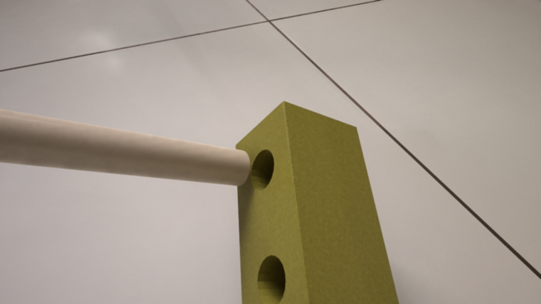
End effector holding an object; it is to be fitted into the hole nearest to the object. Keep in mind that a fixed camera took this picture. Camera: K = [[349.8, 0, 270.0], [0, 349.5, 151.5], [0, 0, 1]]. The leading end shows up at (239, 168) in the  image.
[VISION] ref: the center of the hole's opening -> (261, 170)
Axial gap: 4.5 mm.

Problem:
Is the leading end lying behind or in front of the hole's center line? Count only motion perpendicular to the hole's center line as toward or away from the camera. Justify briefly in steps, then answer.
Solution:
Leading end at (239, 168), hole at (261, 170)
Gap along the axis ≈ 4.5 mm
Pushed straight in, it lands at (248, 170)
Its miss has a component of 13.0 px away from the viewer
Scale that way ≈ 1.16 px/mm
Offset = 13.0 / 1.16 = 11.2 mm
Answer: behind
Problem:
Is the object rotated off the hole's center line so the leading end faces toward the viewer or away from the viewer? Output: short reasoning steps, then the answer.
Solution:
If it were straight, the object would be seen about 62° from end-on
It's seen about 58° from end-on
Its tail end leans 62 - 58 = 4° toward the viewer, so its leading end points away from the viewer
Answer: away
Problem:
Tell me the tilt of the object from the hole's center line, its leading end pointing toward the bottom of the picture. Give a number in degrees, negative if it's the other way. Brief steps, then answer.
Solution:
Leading end at (239, 168)
50 mm back along its center line: (120, 152)
If it were straight, that would be at (120, 142)
The difference has a component of 9.5 px toward the bottom of the picture
At about 2.8 px/mm, that's 9.5 / 2.8 = 3.4 mm
Its tail end leans asin(3.4 / 50) = 4° that way, so its leading end points toward the top of the picture
Answer: -4
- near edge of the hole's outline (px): (273, 172)
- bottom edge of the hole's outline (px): (257, 190)
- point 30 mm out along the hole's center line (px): (194, 155)
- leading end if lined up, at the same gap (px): (252, 168)
